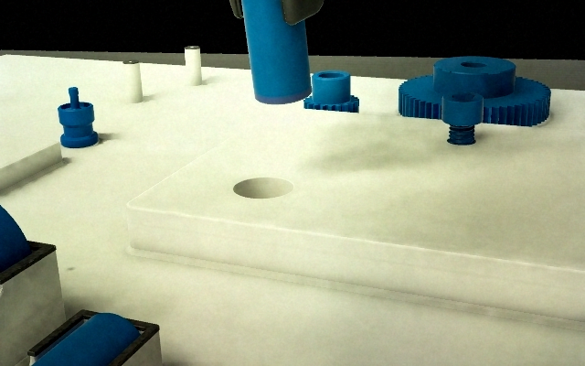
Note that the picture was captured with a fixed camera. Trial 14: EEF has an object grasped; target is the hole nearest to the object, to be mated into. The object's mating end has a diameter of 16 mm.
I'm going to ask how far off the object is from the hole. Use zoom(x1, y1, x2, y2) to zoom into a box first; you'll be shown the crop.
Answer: zoom(160, 0, 500, 340)
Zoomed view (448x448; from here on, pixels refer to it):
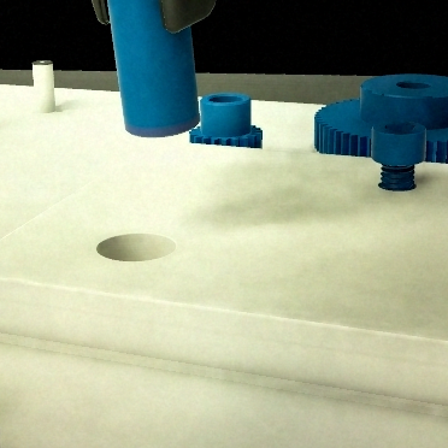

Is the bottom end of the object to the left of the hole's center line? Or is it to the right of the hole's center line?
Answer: Right

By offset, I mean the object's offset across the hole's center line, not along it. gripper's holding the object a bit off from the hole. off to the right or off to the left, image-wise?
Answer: to the right

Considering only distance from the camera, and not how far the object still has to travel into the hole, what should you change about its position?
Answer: Move it closer to the camera

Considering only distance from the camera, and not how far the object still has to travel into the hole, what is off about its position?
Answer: It is too far from the camera

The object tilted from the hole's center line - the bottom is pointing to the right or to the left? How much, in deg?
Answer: Right, 5°

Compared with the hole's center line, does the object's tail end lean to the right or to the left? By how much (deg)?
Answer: Left, 5°

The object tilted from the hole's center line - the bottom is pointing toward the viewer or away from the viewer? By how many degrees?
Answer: Away, 4°

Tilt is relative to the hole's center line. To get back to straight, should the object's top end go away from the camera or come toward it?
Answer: Away
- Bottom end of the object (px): (162, 125)
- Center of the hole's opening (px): (136, 246)
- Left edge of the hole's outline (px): (96, 247)
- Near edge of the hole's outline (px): (136, 260)
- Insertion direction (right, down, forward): [0.03, 0.94, 0.35]
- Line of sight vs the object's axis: 71°
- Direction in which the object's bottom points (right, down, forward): [0.11, 0.90, 0.42]
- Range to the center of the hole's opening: 22.1 cm
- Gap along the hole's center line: 24.3 mm
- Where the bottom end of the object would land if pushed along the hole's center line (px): (166, 234)
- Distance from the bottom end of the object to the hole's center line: 9.4 mm
